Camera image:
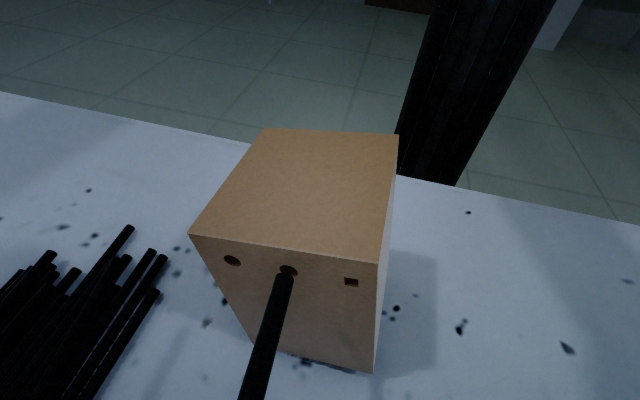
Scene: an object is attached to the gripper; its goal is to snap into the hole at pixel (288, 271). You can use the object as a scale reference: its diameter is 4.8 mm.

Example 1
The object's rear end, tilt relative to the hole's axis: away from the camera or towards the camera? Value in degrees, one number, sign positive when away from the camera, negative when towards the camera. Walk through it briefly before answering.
If it were straight, the object would be seen about 62° from end-on
It's seen about 55° from end-on
Its rear end leans 62 - 55 = 7° towards the camera, so its leading end points away from the camera
So: -7
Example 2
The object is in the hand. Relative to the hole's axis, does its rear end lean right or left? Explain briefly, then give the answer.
Leading end at [284, 278]
20 mm back along its center line: [261, 360]
If it were straight, that would be at [251, 361]
The difference has a component of 8.7 px right
At about 4.91 px/mm, that's 8.7 / 4.91 = 1.8 mm
Its rear end leans asin(1.8 / 20) = 5° that way, so its leading end points left
So: right
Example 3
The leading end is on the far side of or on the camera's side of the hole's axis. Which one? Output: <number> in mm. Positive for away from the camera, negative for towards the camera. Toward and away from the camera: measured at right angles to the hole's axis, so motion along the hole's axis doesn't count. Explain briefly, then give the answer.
Leading end at [284, 278], hole at [288, 271]
Gap along the axis ≈ 6.3 mm
Pushed straight in, it lands at [292, 258]
Its miss has a component of 13.2 px towards the camera
Scale that way ≈ 1.92 px/mm
Offset = 13.2 / 1.92 = 6.9 mm
So: -6.9
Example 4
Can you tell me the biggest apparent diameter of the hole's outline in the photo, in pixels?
19
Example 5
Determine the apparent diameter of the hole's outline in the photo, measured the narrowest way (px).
10
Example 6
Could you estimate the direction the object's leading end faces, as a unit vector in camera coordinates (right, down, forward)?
[0.15, -0.63, 0.77]
